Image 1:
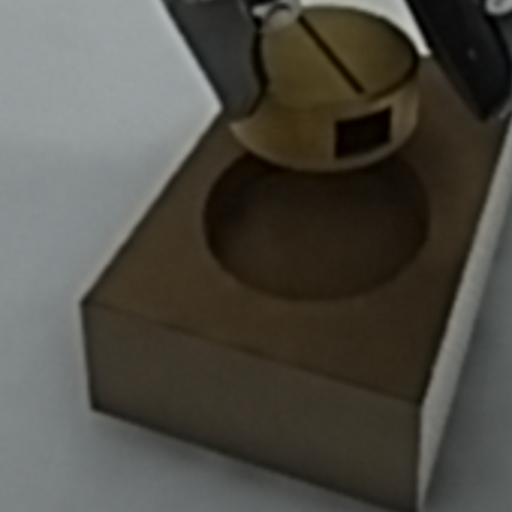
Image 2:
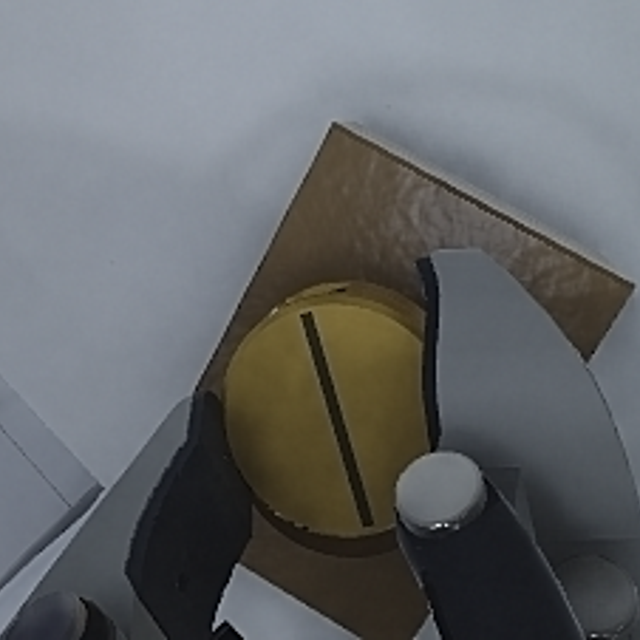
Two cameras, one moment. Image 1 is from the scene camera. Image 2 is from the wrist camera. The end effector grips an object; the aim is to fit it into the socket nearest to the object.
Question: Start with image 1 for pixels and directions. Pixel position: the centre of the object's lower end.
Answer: (323, 114)

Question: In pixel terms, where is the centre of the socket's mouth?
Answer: (318, 208)

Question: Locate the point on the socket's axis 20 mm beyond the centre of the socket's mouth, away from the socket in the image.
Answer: (318, 126)

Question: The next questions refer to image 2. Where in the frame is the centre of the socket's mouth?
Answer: (341, 451)

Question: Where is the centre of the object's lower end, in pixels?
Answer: (350, 385)

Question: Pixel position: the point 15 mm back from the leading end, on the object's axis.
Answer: (338, 417)

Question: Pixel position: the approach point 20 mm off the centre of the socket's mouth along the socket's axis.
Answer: (321, 509)

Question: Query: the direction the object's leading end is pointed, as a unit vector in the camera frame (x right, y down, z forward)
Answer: [0.12, -0.04, 0.99]

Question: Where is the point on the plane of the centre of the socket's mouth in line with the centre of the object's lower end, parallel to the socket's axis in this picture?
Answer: (357, 368)

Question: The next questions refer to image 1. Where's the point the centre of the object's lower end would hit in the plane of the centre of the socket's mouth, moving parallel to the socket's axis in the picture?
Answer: (323, 146)

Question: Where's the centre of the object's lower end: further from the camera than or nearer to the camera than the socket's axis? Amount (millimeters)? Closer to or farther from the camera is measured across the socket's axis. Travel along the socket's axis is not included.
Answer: Further, 17.9 mm

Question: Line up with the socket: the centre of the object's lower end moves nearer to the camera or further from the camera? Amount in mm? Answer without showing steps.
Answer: Nearer, 17.9 mm

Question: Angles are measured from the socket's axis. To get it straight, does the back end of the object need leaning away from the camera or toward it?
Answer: Toward the camera

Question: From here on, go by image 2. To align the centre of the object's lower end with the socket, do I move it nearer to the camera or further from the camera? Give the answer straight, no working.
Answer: Further

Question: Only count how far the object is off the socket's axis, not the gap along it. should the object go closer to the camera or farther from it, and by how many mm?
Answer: farther from the camera, 17.7 mm
